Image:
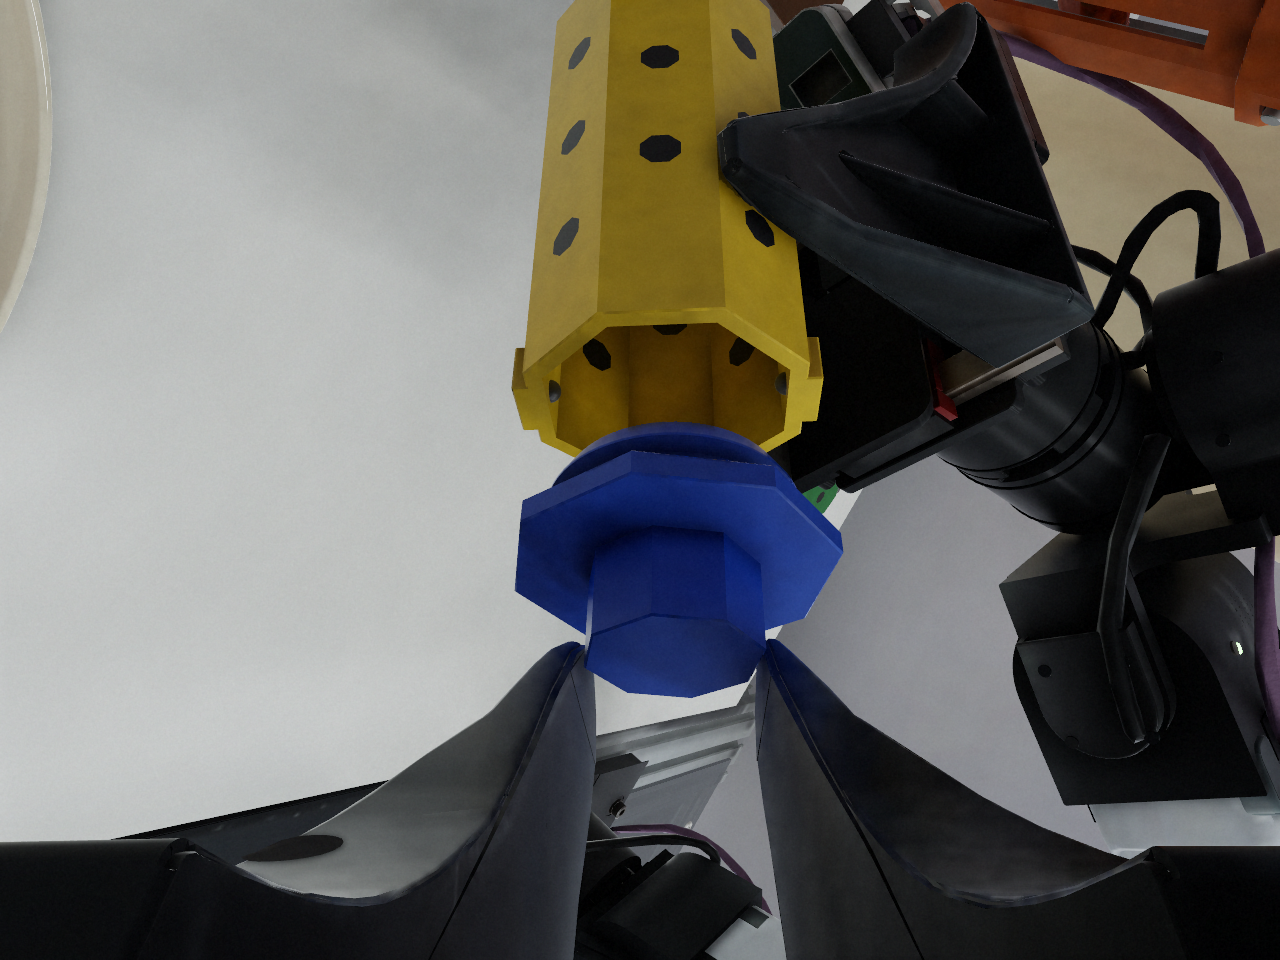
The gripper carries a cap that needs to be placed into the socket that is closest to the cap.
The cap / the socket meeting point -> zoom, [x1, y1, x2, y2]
[410, 220, 980, 790]
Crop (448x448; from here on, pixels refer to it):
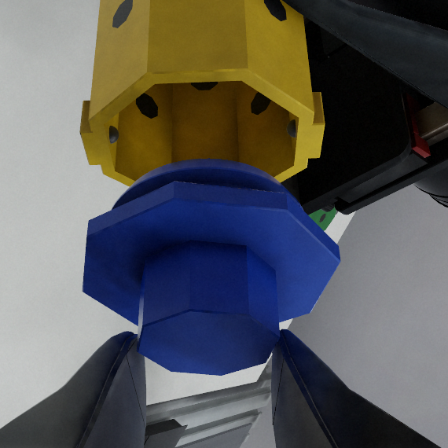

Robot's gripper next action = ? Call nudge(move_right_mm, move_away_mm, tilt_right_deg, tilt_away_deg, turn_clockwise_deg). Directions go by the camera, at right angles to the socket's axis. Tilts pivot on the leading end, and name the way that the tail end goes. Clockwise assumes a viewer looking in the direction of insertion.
nudge(-0.8, 0.7, 0, 5, 0)
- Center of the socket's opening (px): (201, 146)
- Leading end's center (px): (206, 214)
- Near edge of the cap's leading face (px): (206, 154)
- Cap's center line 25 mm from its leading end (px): (206, 325)
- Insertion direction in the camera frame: [0.01, -0.84, 0.54]
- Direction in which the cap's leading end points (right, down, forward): [0.02, -0.79, 0.61]
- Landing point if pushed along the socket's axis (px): (205, 144)
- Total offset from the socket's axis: 1 mm
